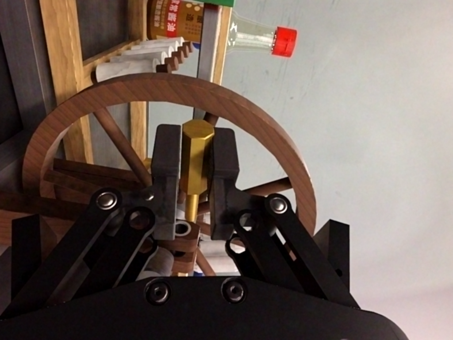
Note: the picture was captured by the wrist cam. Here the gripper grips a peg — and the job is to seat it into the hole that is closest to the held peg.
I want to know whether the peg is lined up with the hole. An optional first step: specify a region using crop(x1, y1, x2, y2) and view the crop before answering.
crop(140, 140, 260, 260)
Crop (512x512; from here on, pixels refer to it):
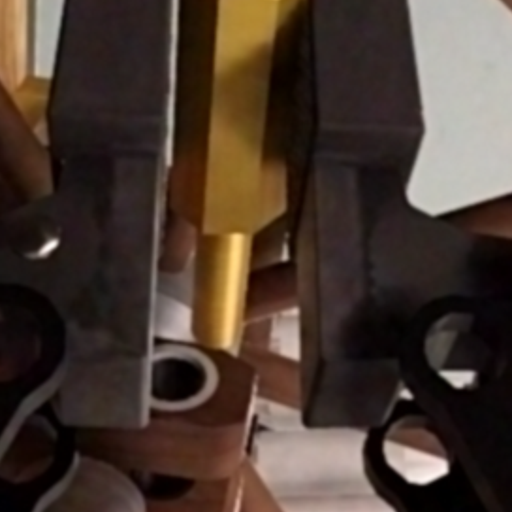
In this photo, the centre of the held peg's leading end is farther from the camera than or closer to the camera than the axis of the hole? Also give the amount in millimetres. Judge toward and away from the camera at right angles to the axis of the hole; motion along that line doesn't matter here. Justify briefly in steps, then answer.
Leading end at (215, 333), hole at (172, 377)
Gap along the axis ≈ 4.4 mm
Pushed straight in, it lands at (212, 366)
Its miss has a component of 12.7 px farther from the camera
Scale that way ≈ 7.18 px/mm
Offset = 12.7 / 7.18 = 1.8 mm
Final answer: farther, 1.8 mm
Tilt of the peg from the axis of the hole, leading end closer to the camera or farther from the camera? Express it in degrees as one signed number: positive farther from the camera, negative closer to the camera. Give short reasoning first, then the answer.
If it were straight, the peg would be seen about 47° from end-on
It's seen about 37° from end-on
Its rear end leans 47 - 37 = 10° closer to the camera, so its leading end points farther from the camera
Final answer: 10
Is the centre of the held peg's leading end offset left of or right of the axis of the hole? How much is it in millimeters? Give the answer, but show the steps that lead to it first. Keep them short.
Leading end at (215, 333), hole at (172, 377)
Gap along the axis ≈ 4.4 mm
Pushed straight in, it lands at (212, 366)
Its miss has a component of 39.9 px right
Scale that way ≈ 10.12 px/mm
Offset = 39.9 / 10.12 = 3.9 mm
Final answer: right, 3.9 mm
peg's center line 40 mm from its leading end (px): (243, 14)
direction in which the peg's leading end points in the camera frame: [-0.14, 0.72, 0.68]
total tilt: 10°
